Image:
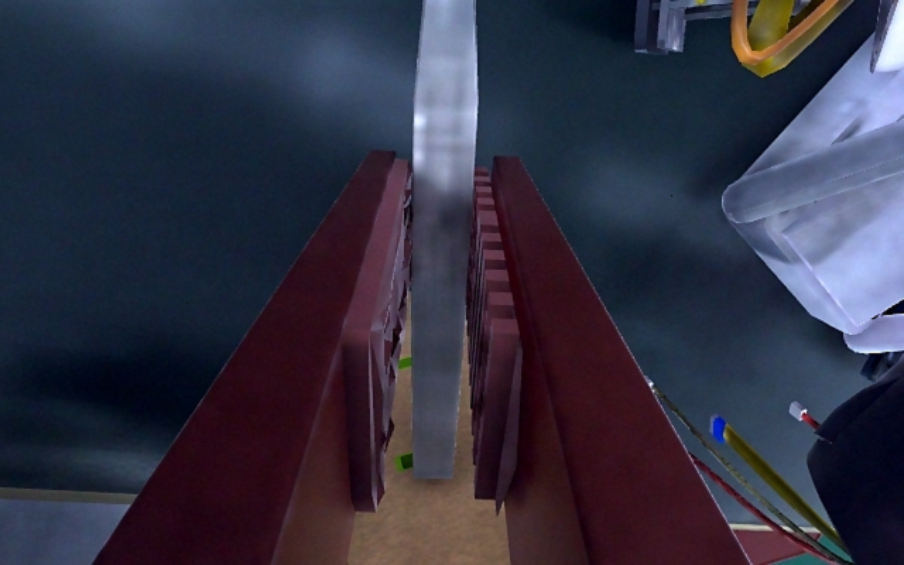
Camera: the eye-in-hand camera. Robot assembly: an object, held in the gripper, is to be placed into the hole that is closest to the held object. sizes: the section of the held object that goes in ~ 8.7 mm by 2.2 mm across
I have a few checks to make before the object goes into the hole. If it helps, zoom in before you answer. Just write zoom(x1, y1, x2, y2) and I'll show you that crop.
zoom(320, 345, 540, 565)
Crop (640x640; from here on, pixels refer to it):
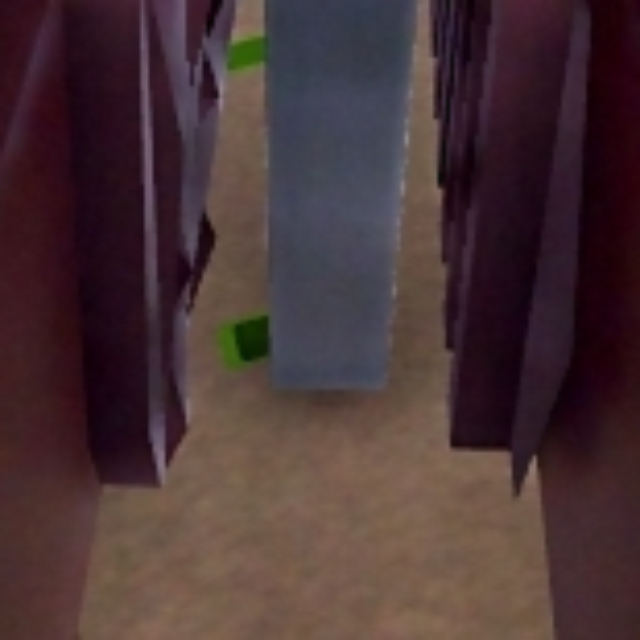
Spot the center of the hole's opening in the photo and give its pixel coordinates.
(301, 325)
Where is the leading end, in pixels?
(328, 377)
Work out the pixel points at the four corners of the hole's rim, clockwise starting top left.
(231, 325), (359, 288), (371, 324), (240, 363)
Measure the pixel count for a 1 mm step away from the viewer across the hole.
10.3
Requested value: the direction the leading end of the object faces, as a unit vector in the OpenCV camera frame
[-0.05, 0.85, 0.52]
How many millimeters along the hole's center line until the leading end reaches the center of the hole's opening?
1.5 mm
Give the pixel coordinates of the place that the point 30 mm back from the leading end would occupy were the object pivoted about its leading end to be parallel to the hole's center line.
(271, 55)
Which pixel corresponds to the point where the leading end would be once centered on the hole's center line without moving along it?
(298, 312)
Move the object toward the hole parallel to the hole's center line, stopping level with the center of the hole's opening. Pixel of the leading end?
(330, 390)
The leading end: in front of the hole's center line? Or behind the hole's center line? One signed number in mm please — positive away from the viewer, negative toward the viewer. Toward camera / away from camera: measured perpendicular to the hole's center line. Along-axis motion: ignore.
-6.5
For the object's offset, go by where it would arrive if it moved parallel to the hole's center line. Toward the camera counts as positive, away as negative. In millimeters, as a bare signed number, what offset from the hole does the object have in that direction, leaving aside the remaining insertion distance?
6.5
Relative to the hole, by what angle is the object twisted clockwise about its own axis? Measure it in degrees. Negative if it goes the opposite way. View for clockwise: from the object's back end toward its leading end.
+15
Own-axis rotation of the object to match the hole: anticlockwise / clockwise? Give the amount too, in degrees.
anticlockwise, 15°
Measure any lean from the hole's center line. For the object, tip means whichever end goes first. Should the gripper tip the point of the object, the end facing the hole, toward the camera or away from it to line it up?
Toward the camera
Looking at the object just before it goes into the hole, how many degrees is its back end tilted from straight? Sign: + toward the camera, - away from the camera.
+2°
